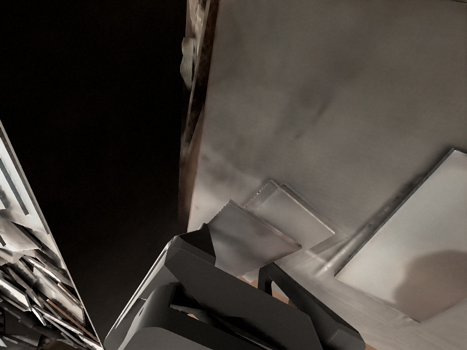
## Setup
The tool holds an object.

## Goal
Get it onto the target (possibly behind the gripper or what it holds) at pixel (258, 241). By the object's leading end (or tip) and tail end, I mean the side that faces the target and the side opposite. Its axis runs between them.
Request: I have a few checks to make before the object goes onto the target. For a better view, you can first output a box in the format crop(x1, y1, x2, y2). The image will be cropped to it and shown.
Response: crop(140, 60, 430, 350)
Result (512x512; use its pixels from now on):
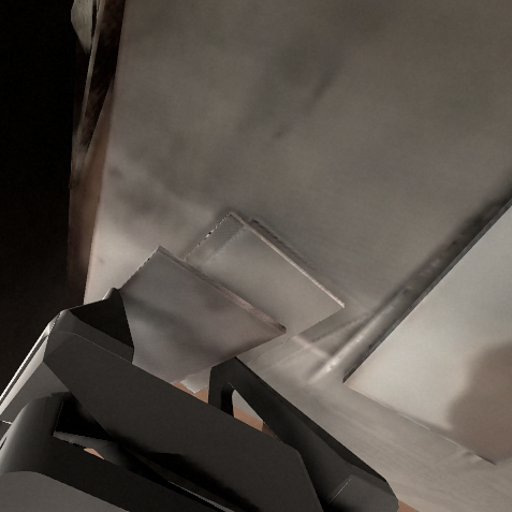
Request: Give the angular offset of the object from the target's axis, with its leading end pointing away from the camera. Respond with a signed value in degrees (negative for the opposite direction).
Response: -8
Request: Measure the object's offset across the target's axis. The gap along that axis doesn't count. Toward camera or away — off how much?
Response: 7.8 mm away from the camera.
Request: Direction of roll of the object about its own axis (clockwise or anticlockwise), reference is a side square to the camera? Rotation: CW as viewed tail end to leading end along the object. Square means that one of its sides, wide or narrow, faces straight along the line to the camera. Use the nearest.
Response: clockwise
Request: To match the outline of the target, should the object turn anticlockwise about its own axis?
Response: yes
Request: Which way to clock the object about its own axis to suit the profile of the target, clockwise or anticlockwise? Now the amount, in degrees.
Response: anticlockwise, 2°
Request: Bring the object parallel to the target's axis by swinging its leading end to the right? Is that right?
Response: yes
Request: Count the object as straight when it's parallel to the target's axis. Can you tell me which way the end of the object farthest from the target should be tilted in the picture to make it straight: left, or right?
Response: Left
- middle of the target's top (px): [208, 320]
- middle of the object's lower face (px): [155, 335]
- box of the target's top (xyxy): [117, 212, 345, 394]
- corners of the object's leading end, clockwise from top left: [159, 244], [286, 327], [153, 390], [68, 340]
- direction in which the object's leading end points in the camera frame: [0.30, -0.60, 0.74]
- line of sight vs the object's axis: 62°
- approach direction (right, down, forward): [0.41, -0.43, 0.80]
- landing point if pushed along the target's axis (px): [170, 309]
